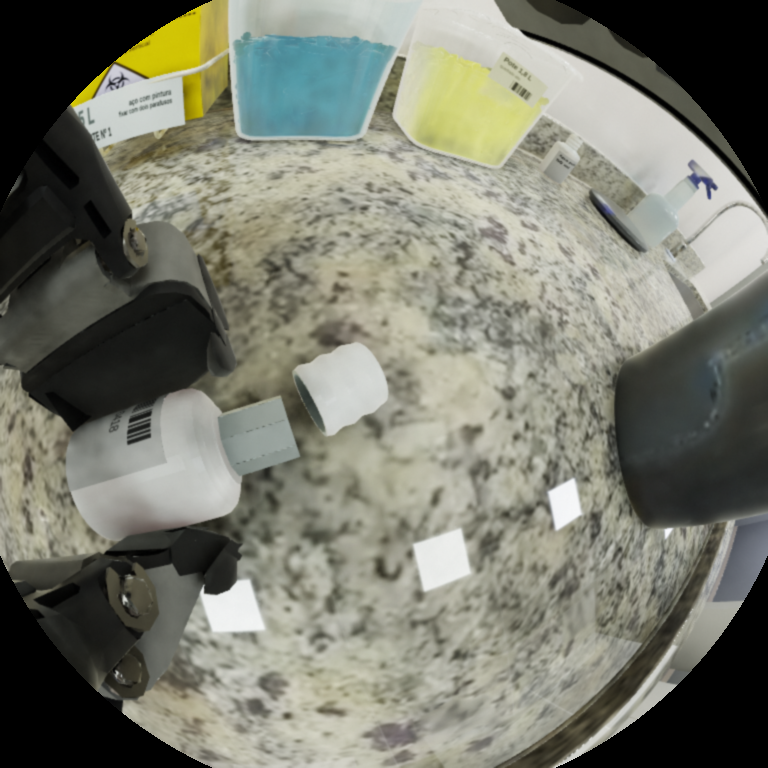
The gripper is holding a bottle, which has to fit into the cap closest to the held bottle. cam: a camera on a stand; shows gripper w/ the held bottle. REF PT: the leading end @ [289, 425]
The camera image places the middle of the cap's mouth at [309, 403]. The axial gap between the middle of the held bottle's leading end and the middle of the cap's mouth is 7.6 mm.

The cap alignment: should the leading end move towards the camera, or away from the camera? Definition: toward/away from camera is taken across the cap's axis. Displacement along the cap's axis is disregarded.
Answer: away
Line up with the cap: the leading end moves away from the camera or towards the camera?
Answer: away
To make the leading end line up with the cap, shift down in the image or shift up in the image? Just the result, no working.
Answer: up
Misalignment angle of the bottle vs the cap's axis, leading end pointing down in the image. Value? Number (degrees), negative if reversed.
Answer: 10
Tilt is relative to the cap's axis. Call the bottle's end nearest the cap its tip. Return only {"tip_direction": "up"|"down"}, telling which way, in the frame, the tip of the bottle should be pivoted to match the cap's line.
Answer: {"tip_direction": "up"}
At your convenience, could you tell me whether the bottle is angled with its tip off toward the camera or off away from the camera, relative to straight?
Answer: Toward
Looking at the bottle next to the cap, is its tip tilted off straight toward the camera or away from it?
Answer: Its tip is tilted off toward the camera.
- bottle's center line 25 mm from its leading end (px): [198, 454]
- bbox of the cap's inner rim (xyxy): [294, 373, 325, 432]
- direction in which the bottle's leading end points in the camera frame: [0.89, -0.28, 0.35]
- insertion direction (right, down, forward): [0.81, -0.43, 0.40]
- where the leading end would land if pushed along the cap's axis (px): [316, 411]
